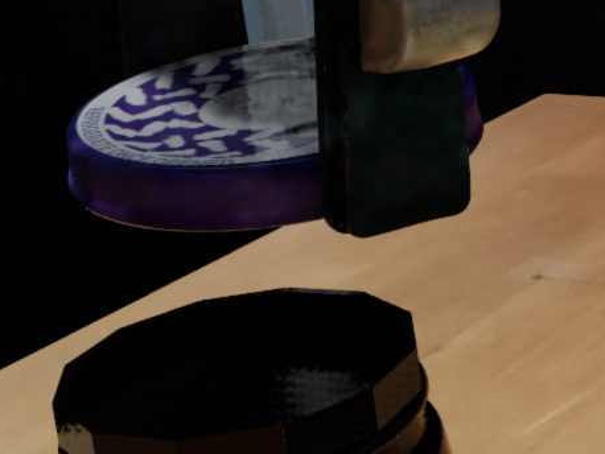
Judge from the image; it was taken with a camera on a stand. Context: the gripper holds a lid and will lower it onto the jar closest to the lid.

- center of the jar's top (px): [237, 356]
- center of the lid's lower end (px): [278, 150]
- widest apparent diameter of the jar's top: 369 px
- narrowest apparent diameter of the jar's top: 136 px
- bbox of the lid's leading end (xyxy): [70, 84, 483, 233]
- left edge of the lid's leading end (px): [68, 182]
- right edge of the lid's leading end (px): [481, 120]
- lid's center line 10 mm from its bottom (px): [271, 92]
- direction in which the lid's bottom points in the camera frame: [0.09, 0.97, 0.23]
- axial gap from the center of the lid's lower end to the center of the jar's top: 33.8 mm
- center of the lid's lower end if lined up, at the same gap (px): [207, 161]

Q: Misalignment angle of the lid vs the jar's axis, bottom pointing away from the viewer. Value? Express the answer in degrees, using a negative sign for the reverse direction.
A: 3.6

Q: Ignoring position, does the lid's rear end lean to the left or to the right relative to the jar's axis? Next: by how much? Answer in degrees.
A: right, 0.7°

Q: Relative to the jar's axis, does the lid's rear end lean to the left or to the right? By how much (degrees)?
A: right, 0.7°
